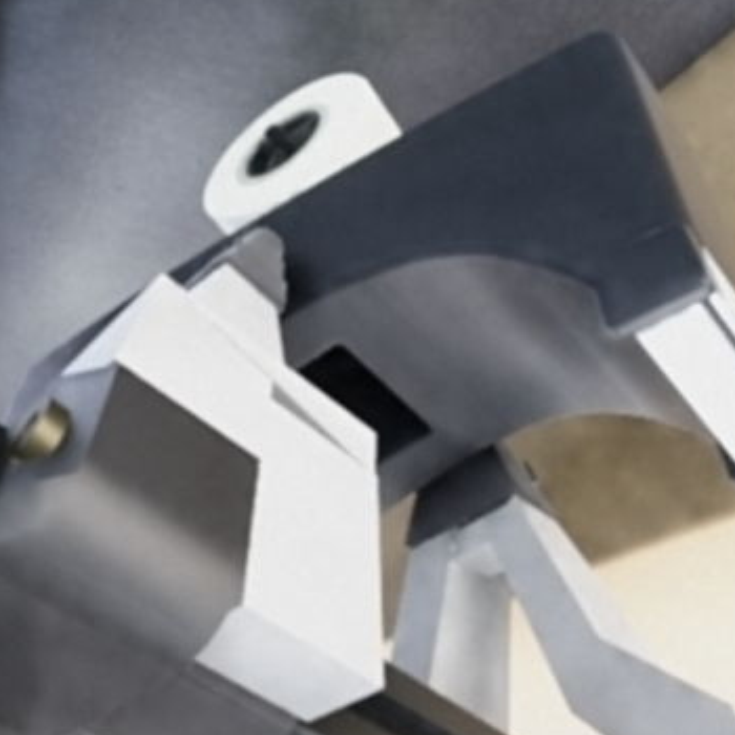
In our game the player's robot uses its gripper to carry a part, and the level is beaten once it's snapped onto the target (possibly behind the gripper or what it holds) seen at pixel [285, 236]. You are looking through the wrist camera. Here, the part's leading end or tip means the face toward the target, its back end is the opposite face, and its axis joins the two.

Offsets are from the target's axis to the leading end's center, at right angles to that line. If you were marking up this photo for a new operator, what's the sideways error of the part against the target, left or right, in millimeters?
Right, 9.3 mm

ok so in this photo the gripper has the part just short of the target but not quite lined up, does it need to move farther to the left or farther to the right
farther to the left

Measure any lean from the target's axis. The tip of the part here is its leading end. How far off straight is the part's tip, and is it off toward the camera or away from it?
7°, away from the camera

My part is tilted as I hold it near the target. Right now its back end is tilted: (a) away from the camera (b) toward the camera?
b

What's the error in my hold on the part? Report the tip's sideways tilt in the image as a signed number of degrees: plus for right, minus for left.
-3°

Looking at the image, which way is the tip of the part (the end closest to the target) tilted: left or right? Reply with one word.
left

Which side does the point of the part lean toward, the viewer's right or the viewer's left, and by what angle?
The viewer's left, 3°

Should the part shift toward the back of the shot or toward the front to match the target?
Toward the back

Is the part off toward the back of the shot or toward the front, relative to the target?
Toward the front
